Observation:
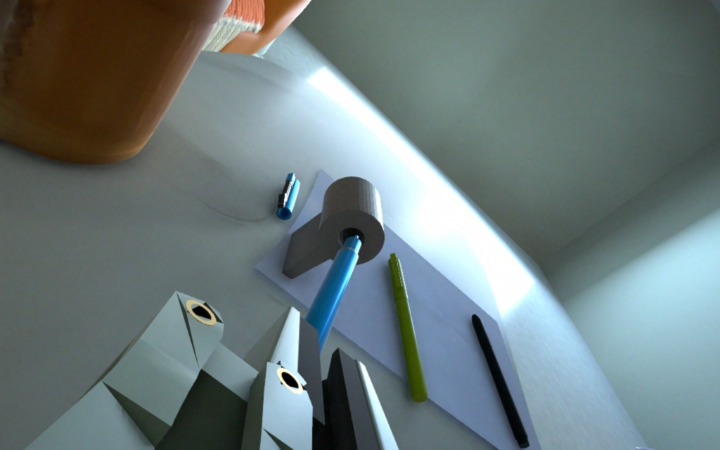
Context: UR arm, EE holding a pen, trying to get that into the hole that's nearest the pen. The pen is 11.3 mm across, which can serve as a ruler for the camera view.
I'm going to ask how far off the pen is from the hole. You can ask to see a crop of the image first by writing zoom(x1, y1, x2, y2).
zoom(300, 170, 420, 290)
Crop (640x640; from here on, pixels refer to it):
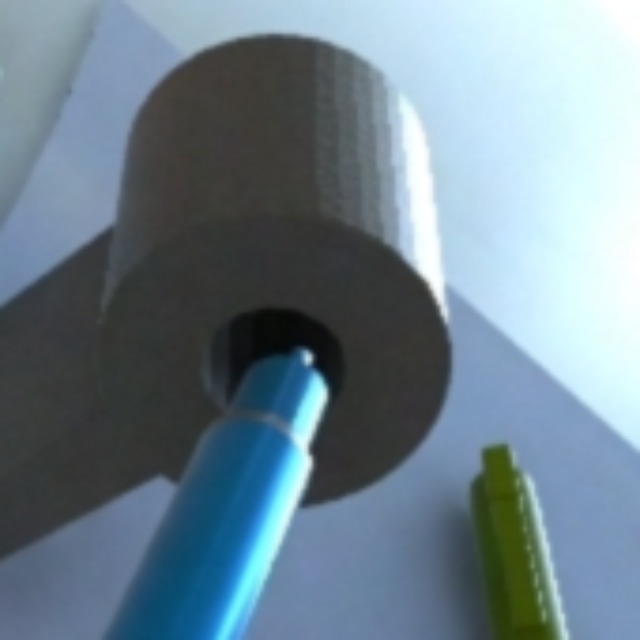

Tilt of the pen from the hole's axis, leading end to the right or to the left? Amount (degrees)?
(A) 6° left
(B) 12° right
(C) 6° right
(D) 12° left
B

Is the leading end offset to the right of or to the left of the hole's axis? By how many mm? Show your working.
Leading end at x=302, y=354, hole at x=273, y=369
Gap along the axis ≈ 11.2 mm
Pushed straight in, it lands at x=301, y=300
Its miss has a component of 27.7 px to the right
Scale that way ≈ 8.85 px/mm
Offset = 27.7 / 8.85 = 3.1 mm
Answer: right, 3.1 mm

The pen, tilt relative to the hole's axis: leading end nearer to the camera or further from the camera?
further

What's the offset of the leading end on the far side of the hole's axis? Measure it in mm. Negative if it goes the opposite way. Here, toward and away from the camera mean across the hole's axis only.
-9.2

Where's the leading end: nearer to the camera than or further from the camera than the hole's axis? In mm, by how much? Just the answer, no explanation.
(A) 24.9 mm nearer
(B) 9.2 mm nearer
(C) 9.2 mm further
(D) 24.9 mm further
B
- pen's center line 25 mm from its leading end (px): x=250, y=469
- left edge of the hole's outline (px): x=200, y=369
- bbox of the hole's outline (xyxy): [201, 308, 345, 428]
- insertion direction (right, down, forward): [-0.01, -0.52, 0.86]
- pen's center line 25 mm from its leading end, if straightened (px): x=303, y=494
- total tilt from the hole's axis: 13°
